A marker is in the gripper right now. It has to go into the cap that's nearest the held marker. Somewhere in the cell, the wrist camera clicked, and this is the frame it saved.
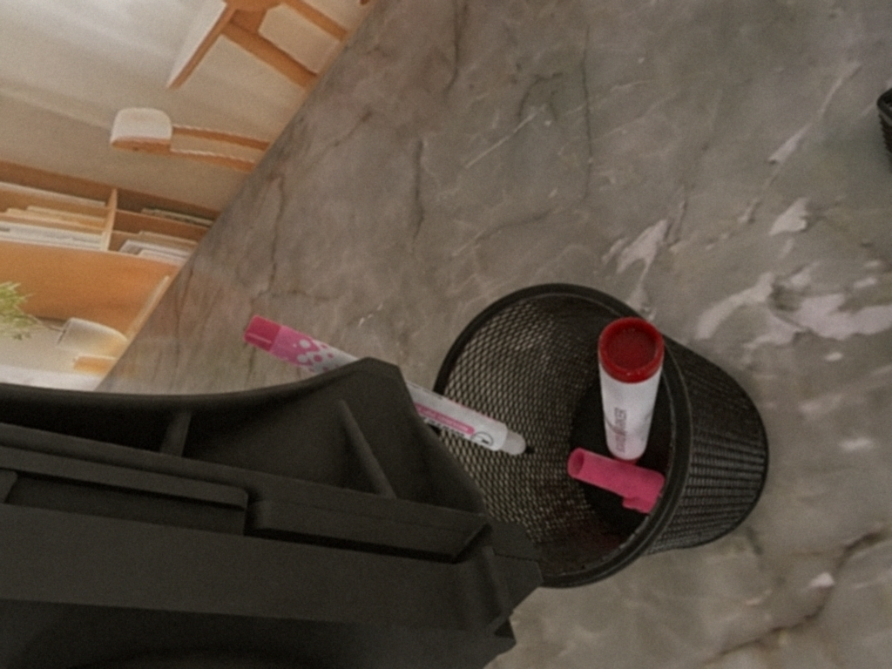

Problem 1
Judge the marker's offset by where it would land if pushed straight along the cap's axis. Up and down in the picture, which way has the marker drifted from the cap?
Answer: Down

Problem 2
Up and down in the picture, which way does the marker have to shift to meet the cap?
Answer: Up

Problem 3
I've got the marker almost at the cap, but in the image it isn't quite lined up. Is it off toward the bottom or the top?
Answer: bottom

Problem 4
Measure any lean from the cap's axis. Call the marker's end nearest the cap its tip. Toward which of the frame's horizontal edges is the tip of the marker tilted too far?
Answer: Toward the bottom edge

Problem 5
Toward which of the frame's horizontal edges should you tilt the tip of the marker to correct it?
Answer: Toward the top edge
